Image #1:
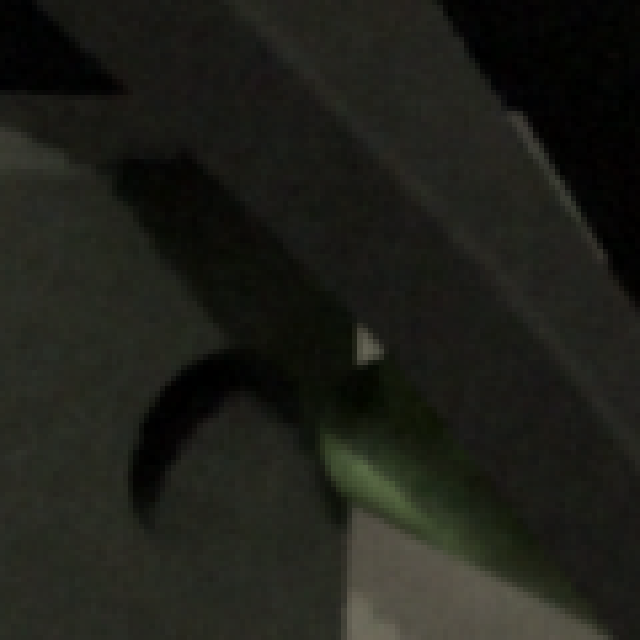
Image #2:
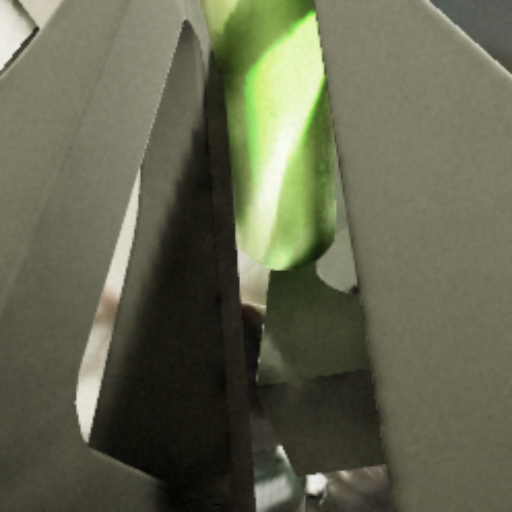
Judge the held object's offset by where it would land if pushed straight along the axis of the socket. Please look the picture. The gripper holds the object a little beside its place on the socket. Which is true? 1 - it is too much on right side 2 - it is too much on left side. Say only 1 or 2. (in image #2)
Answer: 2

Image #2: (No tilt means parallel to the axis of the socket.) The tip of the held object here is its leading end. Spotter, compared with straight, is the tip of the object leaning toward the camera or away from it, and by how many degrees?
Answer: Away from the camera, 7.0°

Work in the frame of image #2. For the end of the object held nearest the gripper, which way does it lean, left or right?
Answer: right

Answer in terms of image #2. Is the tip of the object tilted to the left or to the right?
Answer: The tip is tilted to the left.
